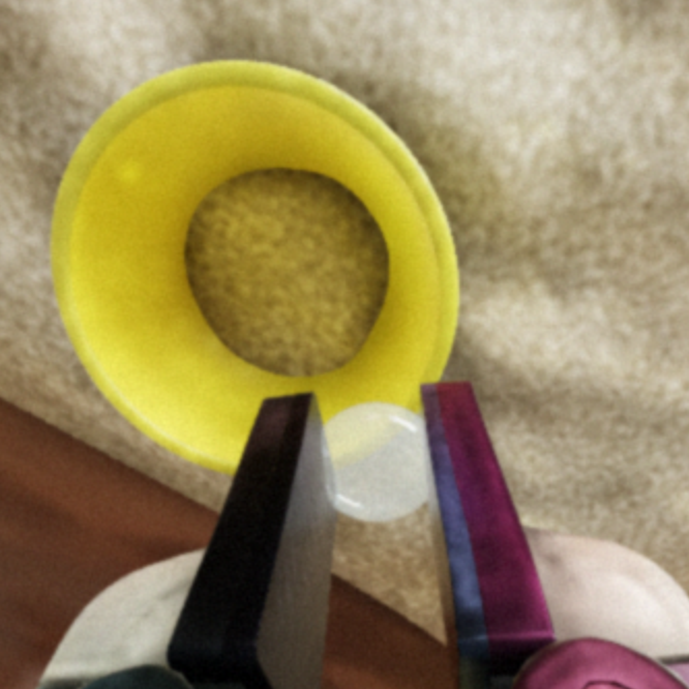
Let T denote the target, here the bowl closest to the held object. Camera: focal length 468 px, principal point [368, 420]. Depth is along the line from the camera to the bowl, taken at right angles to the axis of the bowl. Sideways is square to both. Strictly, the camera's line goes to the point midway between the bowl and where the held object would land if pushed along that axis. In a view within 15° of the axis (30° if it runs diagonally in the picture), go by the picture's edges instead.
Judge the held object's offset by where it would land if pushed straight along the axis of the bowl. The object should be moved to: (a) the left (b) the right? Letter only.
a

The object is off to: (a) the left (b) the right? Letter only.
b

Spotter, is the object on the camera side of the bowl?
No
